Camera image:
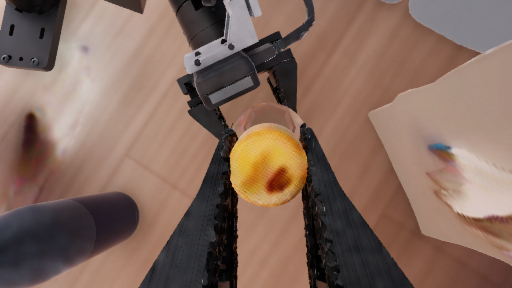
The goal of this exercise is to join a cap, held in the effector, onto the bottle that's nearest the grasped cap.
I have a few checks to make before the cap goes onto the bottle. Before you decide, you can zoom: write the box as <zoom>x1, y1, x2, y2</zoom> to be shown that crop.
<zoom>170, 60, 350, 240</zoom>
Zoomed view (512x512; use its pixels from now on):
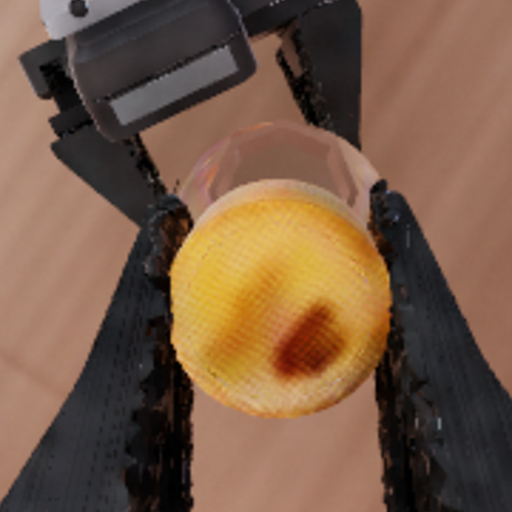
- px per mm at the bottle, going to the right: 5.6
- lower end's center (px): [279, 276]
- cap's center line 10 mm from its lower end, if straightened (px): [279, 274]
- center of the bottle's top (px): [282, 191]
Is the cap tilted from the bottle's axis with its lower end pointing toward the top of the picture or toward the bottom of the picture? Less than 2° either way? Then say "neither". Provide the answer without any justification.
up
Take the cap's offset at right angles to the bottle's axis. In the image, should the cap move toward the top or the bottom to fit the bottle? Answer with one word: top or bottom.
top
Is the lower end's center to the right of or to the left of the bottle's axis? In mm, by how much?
0.6 mm left
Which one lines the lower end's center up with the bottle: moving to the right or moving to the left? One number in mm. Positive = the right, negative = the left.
0.6
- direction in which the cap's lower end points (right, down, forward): [0.06, -0.22, 0.97]
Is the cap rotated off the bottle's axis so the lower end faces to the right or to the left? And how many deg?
1° right
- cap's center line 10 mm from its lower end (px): [278, 294]
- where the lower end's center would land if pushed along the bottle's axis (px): [279, 278]
